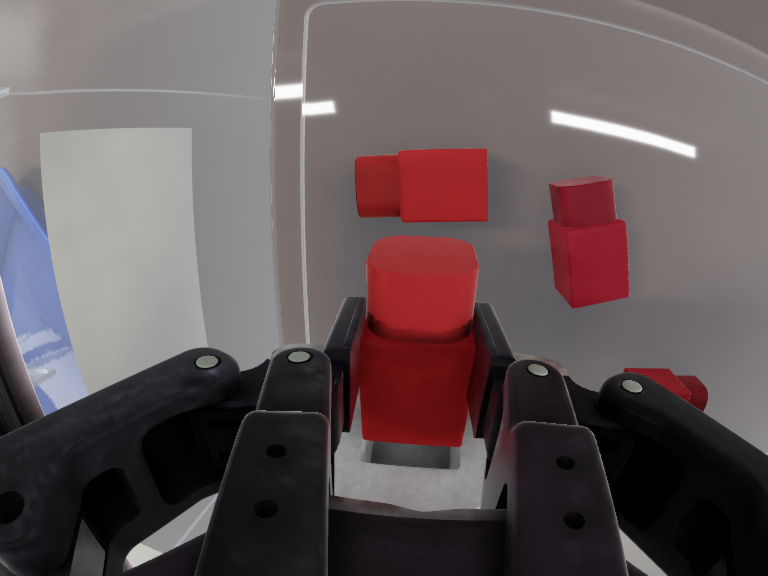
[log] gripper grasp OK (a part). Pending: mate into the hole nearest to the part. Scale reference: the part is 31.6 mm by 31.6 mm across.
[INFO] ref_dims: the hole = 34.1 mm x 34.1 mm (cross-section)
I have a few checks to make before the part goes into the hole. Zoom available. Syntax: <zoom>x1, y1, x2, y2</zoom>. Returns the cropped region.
<zoom>210, 200, 580, 570</zoom>
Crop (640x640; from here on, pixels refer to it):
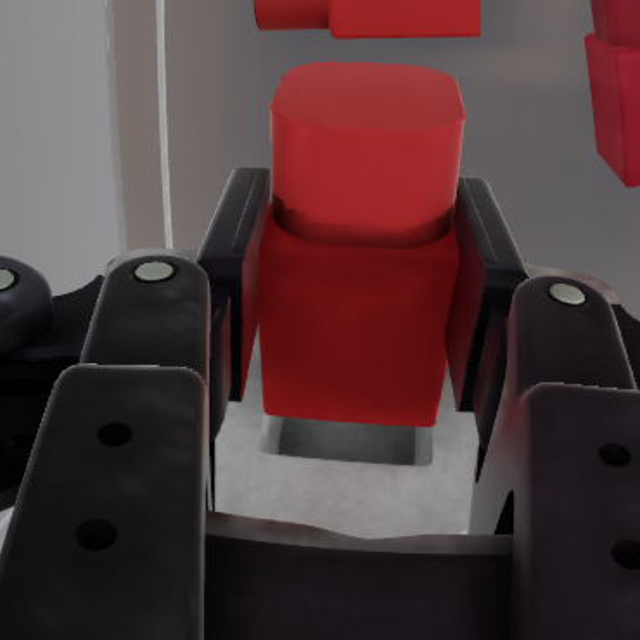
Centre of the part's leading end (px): [354, 364]
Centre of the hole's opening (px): [351, 388]
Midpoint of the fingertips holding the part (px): [358, 226]
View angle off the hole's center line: 31°
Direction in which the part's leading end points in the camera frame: [0.00, 0.90, 0.44]
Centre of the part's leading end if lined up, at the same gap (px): [353, 366]
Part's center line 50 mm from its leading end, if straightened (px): [367, 172]
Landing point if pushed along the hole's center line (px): [353, 386]
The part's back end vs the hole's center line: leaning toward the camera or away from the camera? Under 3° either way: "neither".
Away
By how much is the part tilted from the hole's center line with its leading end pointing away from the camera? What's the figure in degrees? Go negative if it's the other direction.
-13
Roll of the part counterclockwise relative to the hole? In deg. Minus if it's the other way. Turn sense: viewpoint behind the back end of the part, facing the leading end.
0
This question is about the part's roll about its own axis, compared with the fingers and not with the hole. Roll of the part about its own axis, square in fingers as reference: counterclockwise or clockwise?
Clockwise
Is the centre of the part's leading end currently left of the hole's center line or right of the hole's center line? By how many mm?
Right, 0.3 mm
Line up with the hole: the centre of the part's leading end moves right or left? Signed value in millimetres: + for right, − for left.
-0.3
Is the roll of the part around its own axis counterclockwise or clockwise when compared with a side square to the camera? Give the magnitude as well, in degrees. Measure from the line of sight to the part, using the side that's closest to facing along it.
Clockwise, 1°
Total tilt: 13°
